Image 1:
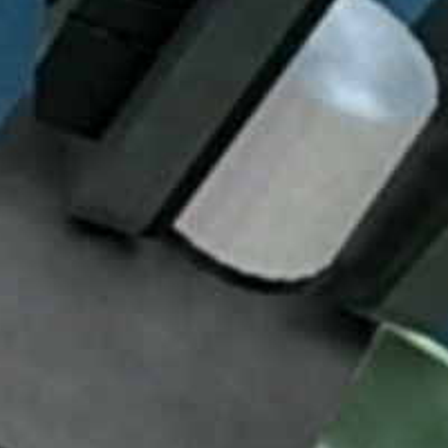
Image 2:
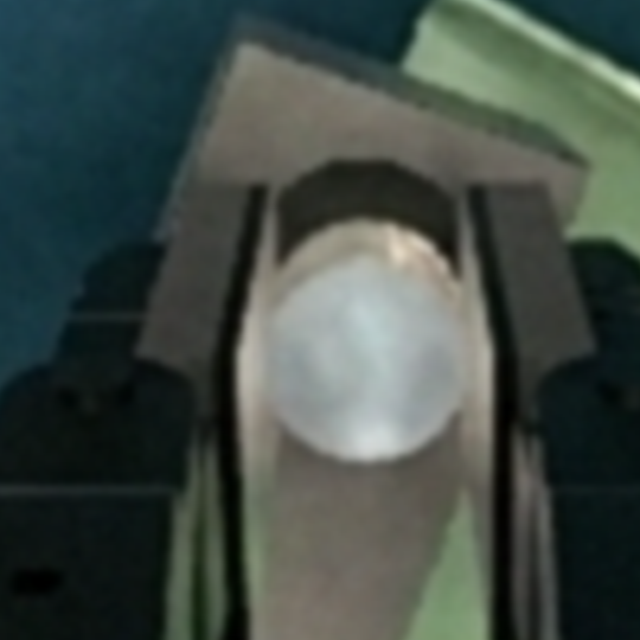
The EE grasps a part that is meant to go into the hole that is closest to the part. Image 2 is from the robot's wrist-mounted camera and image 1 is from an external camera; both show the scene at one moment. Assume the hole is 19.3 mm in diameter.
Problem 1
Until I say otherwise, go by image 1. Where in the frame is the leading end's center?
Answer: (240, 203)
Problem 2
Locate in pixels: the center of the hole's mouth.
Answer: (224, 197)
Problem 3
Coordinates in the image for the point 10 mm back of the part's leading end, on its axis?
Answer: (303, 107)
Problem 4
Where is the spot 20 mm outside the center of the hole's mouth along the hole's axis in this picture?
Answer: (365, 10)
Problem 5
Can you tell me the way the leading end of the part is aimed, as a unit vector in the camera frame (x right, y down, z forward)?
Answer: [-0.51, 0.70, 0.50]
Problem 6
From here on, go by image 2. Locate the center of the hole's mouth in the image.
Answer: (362, 274)
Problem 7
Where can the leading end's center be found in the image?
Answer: (364, 313)
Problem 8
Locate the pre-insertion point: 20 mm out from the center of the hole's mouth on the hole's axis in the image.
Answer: (379, 330)
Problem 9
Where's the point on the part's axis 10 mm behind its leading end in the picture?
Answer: (364, 342)
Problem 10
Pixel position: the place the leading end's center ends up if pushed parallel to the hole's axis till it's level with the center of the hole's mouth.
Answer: (362, 307)
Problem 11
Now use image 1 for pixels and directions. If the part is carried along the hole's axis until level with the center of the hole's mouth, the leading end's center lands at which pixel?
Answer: (225, 222)
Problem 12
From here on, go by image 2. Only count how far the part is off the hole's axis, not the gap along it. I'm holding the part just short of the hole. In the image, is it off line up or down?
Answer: down
